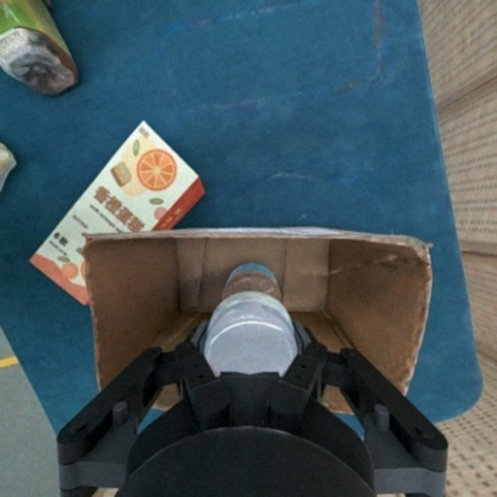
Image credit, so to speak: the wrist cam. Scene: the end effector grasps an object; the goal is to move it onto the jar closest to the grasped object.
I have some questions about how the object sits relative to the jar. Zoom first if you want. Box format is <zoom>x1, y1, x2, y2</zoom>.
<zoom>180, 250, 310, 380</zoom>
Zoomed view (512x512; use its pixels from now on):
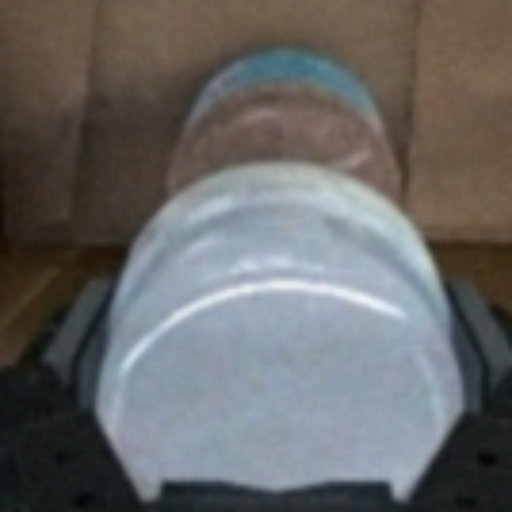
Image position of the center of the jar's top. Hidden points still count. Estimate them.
(283, 219)
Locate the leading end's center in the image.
(279, 314)
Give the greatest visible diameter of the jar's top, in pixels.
222
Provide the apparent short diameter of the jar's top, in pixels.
211
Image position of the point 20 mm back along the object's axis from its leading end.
(279, 373)
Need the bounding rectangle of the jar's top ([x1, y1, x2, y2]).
[173, 111, 394, 322]
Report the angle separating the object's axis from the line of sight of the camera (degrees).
32
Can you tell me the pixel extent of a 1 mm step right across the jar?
3.6
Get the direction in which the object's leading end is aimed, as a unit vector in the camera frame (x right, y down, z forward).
[0.01, -0.16, 0.99]
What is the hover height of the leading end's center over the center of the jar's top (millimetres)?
42.7
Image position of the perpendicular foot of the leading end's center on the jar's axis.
(282, 303)
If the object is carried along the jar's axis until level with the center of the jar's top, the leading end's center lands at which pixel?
(281, 228)
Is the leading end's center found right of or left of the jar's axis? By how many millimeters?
0.6 mm left
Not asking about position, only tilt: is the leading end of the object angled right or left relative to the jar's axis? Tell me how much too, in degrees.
0°
